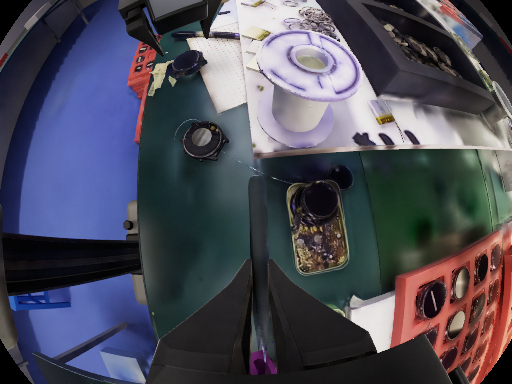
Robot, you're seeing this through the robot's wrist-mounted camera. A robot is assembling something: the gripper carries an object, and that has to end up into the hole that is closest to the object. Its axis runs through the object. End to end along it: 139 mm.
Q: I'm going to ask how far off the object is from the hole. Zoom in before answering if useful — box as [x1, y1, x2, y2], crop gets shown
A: [210, 284, 310, 384]
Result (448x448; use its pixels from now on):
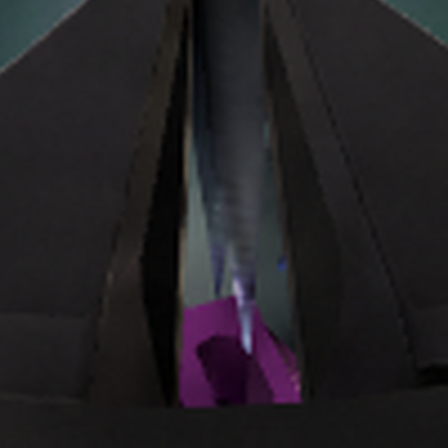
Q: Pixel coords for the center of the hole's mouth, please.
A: (234, 374)
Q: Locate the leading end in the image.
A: (232, 323)
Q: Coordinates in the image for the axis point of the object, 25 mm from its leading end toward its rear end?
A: (230, 242)
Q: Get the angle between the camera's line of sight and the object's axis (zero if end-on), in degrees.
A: 34
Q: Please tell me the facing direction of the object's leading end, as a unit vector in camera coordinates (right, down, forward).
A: [0.03, 0.99, 0.17]
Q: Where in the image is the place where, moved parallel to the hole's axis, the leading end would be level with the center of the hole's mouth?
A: (232, 328)
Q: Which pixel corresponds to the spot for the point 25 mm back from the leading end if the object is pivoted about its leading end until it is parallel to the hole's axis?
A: (233, 258)
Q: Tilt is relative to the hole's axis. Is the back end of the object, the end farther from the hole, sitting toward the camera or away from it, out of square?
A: Away from it
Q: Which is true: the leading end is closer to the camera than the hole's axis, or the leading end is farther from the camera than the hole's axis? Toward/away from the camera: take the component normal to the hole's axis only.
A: Farther
